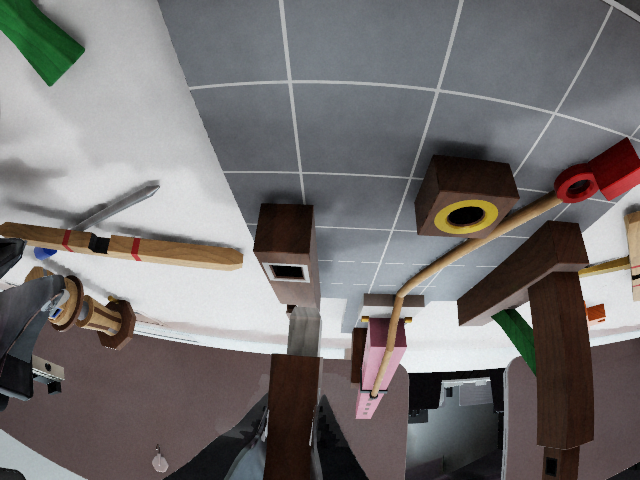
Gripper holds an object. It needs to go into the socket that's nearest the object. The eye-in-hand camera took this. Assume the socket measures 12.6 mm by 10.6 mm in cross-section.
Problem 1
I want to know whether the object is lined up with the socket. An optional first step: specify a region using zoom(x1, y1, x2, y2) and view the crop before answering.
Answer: zoom(190, 220, 410, 440)
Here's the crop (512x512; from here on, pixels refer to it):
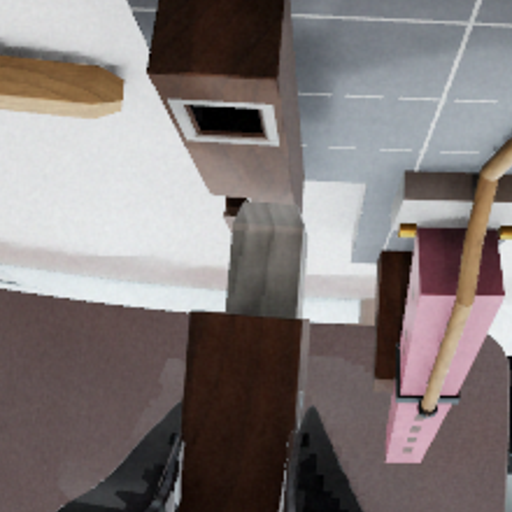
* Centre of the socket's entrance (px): (226, 123)
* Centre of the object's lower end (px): (273, 207)
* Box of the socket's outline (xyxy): [183, 105, 265, 140]
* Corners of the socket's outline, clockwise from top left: (183, 105), (259, 109), (265, 140), (197, 136)
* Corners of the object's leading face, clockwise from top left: (240, 200), (300, 204), (305, 214), (249, 210)
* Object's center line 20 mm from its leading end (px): (263, 343)
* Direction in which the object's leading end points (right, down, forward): [0.07, -0.93, 0.35]
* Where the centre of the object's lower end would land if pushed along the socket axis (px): (280, 124)
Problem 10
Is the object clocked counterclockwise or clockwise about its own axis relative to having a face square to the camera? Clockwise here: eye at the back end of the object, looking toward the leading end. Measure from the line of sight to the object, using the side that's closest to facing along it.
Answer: Counterclockwise
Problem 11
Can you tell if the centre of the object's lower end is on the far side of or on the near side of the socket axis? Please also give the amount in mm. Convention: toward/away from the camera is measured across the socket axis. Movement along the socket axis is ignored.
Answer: 1.9 mm to the near side
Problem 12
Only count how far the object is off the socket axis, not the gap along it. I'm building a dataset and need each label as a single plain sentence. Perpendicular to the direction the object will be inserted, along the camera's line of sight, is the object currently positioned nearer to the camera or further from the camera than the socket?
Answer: It is positioned nearer to the camera.
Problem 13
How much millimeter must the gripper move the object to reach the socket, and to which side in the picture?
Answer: 8.3 mm to the left
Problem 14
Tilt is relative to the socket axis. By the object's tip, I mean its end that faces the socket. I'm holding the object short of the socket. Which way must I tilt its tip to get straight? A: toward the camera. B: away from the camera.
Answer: B
